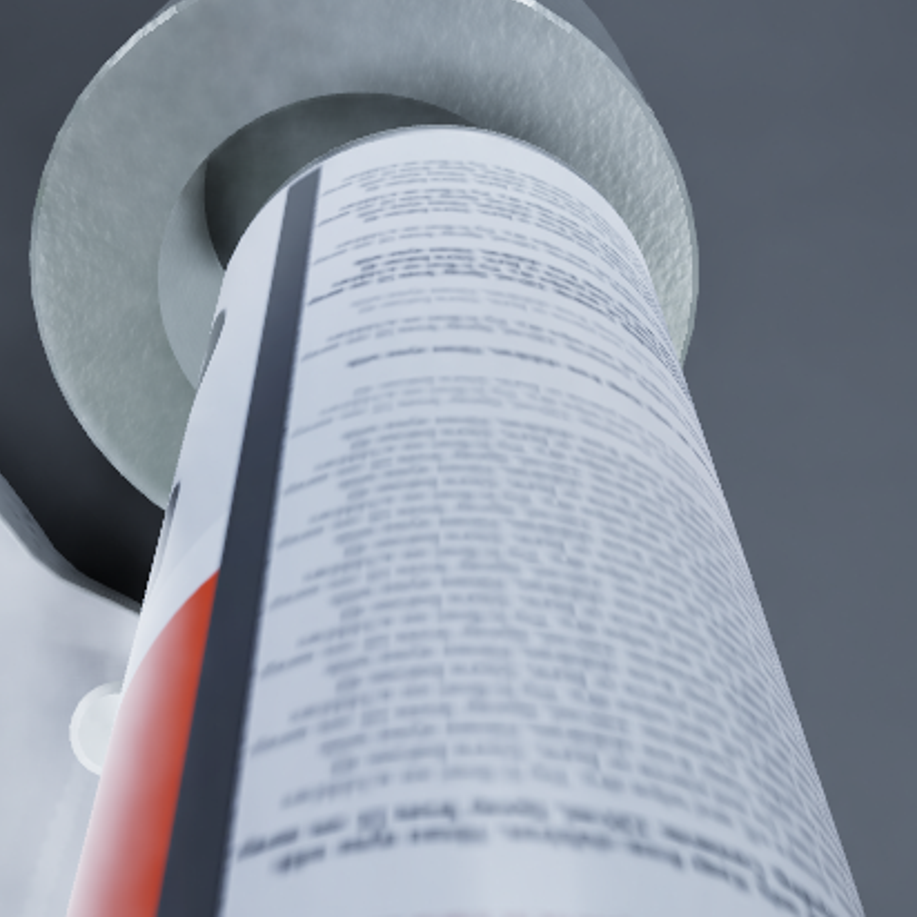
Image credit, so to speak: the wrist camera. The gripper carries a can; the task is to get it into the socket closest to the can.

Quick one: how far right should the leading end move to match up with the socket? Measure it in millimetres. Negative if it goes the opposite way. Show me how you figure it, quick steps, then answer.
Leading end at (436, 319), socket at (364, 294)
Gap along the axis ≈ 11.7 mm
Pushed straight in, it lands at (437, 284)
Its miss has a component of 71.6 px right
Scale that way ≈ 7.64 px/mm
Offset = 71.6 / 7.64 = 9.4 mm
So: -9.4
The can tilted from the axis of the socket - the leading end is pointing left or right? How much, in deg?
2 deg left
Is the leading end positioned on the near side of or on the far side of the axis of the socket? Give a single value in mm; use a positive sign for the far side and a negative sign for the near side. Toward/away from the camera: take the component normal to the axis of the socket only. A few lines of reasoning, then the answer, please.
Leading end at (436, 319), socket at (364, 294)
Gap along the axis ≈ 11.7 mm
Pushed straight in, it lands at (437, 284)
Its miss has a component of 15.3 px to the near side
Scale that way ≈ 7.08 px/mm
Offset = 15.3 / 7.08 = 2.2 mm
So: -2.2
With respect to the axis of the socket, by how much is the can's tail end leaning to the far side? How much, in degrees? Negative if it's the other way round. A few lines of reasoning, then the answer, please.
If it were straight, the can would be seen about 23° from end-on
It's seen about 30° from end-on
Its tail end leans 30 - 23 = 7° to the far side, so its leading end points to the near side
So: 7
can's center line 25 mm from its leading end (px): (441, 435)
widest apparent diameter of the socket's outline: 413 px
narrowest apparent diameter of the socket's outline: 380 px
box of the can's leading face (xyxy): [225, 122, 646, 491]
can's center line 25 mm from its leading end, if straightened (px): (435, 412)
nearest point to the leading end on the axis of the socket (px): (359, 329)
